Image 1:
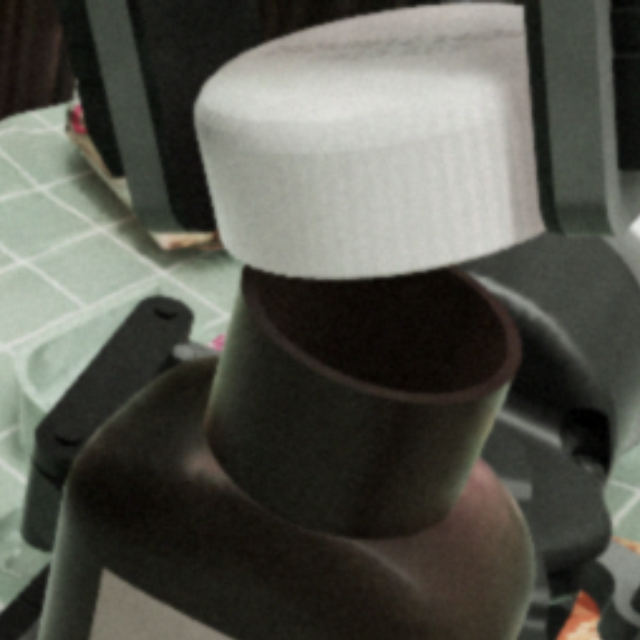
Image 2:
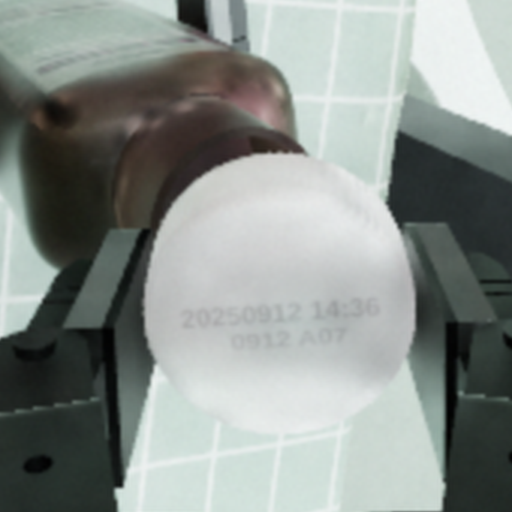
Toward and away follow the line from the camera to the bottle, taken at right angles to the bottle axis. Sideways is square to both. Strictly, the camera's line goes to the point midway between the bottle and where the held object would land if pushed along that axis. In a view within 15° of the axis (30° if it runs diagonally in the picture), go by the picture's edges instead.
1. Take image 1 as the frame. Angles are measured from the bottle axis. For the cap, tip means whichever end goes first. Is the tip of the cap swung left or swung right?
It's swung right.
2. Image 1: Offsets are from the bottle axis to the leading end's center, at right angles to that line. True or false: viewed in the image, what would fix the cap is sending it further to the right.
True
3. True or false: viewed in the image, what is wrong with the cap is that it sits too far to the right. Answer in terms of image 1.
False
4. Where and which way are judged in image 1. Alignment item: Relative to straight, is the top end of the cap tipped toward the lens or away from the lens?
The top end is tipped 5° away from the lens.
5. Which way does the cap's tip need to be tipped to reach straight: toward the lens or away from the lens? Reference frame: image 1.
Away from the lens, by 5°.
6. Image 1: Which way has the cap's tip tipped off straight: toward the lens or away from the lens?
Toward the lens, by 5°.
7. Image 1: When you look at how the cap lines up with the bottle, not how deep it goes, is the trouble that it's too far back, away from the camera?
No
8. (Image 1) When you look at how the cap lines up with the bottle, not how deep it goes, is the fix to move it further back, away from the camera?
Yes
